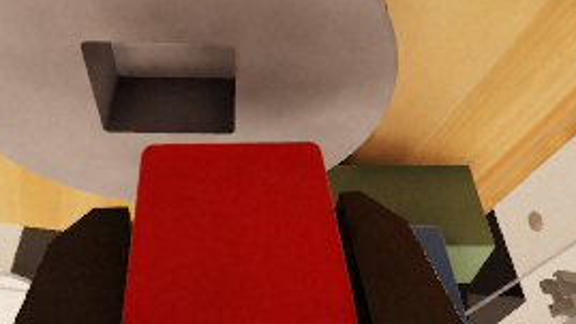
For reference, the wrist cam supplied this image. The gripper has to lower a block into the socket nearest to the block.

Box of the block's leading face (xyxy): [142, 137, 320, 230]
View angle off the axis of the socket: 51 degrees
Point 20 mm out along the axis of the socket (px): [150, 175]
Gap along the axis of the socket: 22.9 mm
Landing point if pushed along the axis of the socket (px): [233, 90]

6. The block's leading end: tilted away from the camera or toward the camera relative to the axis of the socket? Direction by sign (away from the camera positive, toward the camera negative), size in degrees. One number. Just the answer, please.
2
